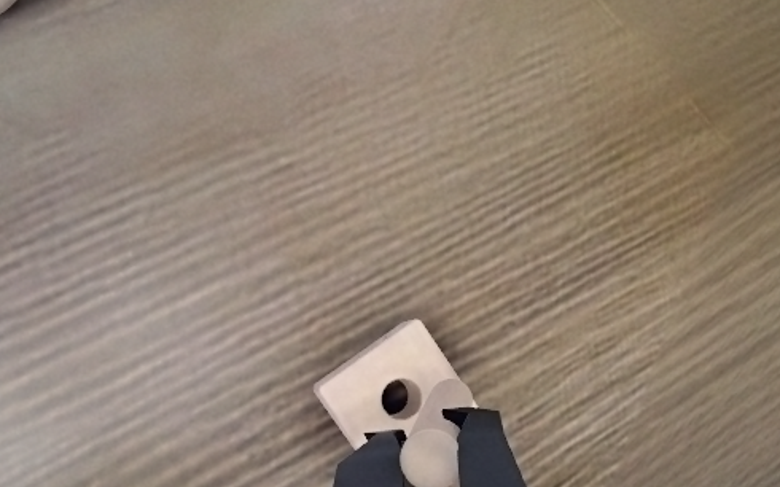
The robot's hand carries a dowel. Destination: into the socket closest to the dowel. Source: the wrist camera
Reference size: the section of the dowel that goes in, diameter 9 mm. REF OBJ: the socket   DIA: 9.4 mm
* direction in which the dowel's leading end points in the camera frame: [0.02, -0.03, 1.00]
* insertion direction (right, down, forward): [-0.31, 0.07, 0.95]
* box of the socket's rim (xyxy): [381, 378, 421, 419]
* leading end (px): (450, 400)
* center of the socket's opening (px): (401, 399)

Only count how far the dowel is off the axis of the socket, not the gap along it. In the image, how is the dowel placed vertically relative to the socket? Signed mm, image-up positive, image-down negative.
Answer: +1 mm

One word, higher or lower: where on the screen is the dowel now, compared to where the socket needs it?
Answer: higher
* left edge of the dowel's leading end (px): (429, 399)
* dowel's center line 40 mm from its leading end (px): (433, 442)
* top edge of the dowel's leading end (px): (450, 378)
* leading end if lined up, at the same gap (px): (434, 406)
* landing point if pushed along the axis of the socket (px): (416, 394)

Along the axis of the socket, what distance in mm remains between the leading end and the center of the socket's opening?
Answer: Can't tell exactly when looking along the axis: about 16 to 36 mm. A look from the side would settle it.

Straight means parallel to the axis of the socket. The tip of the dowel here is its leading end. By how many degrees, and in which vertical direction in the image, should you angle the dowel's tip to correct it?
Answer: 6° down
